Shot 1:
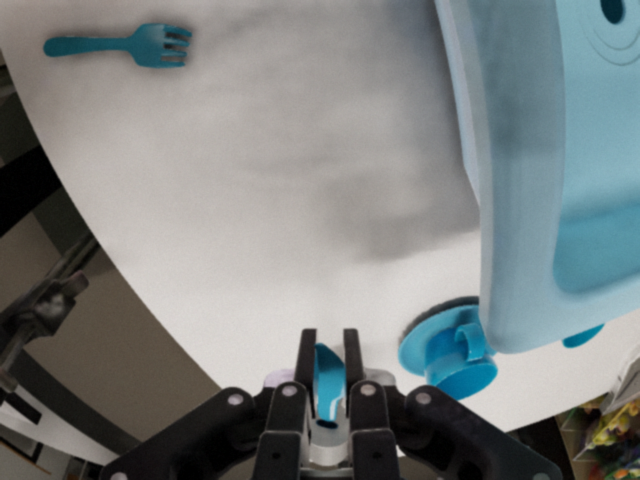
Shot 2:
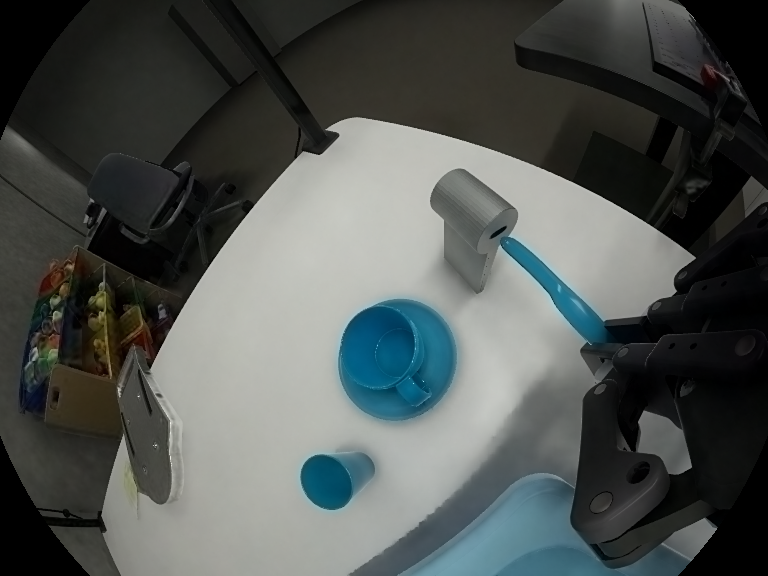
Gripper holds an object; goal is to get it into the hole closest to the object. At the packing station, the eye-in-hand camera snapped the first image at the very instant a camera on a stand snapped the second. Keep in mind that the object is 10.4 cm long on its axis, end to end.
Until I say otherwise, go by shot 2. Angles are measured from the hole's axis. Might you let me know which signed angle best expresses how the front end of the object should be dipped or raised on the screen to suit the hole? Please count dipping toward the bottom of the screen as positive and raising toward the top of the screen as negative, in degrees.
-2°
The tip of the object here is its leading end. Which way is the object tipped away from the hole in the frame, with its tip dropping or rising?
dropping
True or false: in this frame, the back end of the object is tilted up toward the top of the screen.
True
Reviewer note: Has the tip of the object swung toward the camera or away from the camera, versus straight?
The tip has swung 7° away from the camera.
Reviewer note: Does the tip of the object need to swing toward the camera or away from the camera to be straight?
The tip needs to swing 7° toward the camera.
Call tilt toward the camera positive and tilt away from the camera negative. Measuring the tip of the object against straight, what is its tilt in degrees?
-7°
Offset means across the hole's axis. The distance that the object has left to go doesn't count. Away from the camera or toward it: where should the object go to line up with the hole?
Toward it
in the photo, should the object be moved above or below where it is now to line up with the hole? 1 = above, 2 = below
1
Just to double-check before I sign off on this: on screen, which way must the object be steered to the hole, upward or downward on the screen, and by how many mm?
Upward, 1.0 mm
